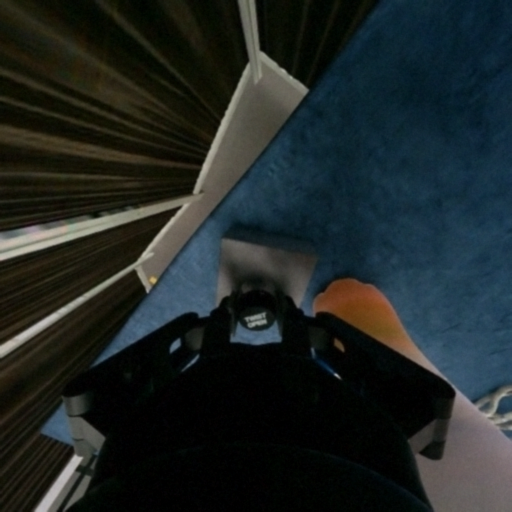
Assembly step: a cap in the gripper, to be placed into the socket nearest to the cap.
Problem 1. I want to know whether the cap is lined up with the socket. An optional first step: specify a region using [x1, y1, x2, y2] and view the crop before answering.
[220, 250, 320, 350]
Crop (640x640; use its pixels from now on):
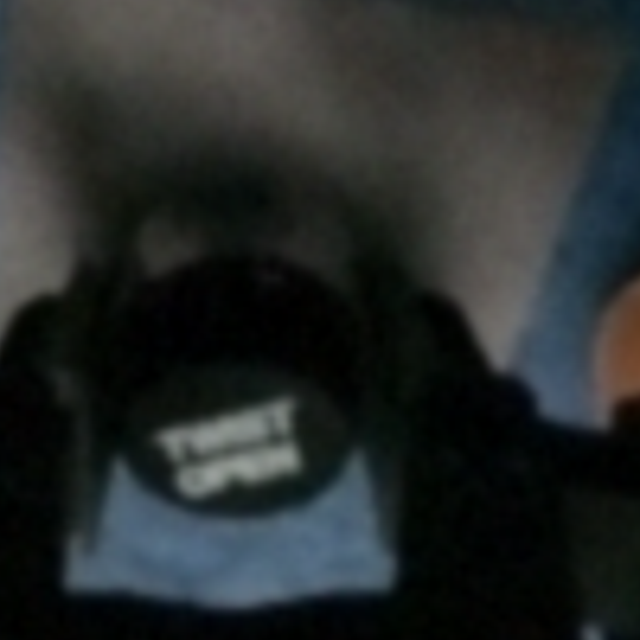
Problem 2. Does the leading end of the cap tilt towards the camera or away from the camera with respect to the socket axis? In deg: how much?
5 degrees towards
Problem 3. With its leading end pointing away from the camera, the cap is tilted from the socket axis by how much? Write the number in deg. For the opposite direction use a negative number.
-5
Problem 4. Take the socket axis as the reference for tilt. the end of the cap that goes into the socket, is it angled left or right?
left
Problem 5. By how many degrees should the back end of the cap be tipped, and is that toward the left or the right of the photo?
5°, toward the left.
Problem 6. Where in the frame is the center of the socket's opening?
[244, 285]
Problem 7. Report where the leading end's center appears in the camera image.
[239, 343]
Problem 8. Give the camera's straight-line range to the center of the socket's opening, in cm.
16.3 cm
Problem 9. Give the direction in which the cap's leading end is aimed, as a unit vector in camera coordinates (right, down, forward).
[0.01, -0.51, 0.86]
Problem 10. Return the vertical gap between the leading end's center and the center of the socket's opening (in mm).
12.6
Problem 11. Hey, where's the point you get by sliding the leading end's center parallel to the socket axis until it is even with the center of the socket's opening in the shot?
[246, 285]
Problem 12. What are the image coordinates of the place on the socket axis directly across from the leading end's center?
[237, 343]
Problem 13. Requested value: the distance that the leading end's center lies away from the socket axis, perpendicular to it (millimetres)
0.3
